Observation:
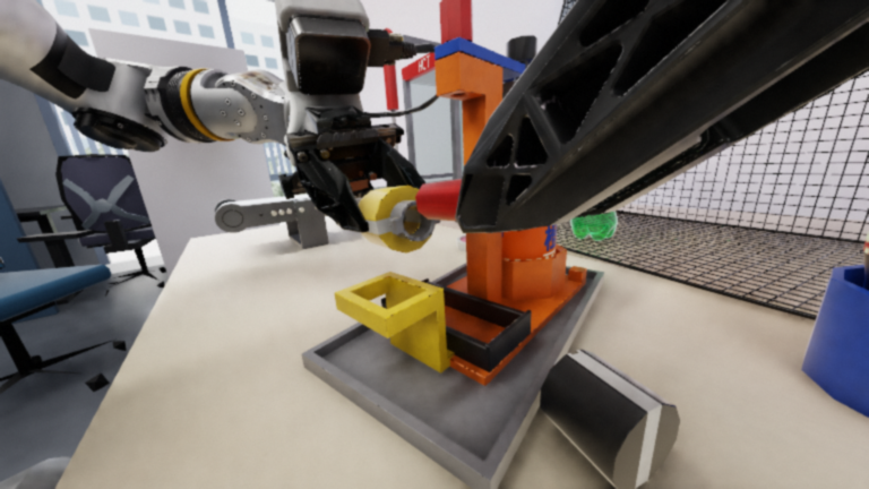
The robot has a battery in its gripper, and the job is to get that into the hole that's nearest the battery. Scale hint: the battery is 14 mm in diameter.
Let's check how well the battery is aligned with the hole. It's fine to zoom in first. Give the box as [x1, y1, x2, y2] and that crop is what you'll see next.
[360, 140, 480, 260]
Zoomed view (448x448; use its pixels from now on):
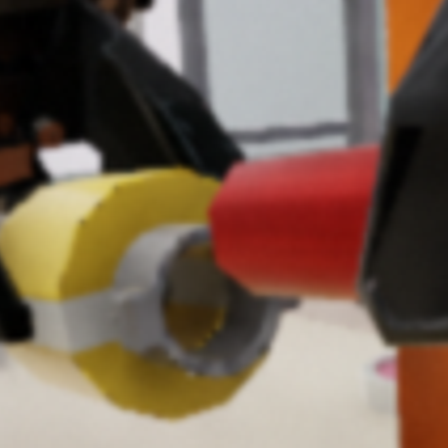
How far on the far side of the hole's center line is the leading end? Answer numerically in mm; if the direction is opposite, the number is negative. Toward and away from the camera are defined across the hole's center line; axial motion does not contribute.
-7.2
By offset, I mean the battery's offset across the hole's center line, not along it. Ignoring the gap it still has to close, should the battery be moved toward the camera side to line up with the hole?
No
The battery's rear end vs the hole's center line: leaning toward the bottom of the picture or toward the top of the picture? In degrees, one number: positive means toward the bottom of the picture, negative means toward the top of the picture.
-1
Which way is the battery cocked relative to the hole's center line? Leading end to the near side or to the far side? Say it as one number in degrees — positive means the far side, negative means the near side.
-1
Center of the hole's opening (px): (220, 301)
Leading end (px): (263, 225)
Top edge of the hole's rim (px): (223, 235)
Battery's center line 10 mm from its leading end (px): (316, 224)
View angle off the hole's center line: 29°
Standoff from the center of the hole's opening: 21.5 mm
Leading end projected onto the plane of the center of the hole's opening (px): (173, 226)
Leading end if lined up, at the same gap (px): (312, 311)
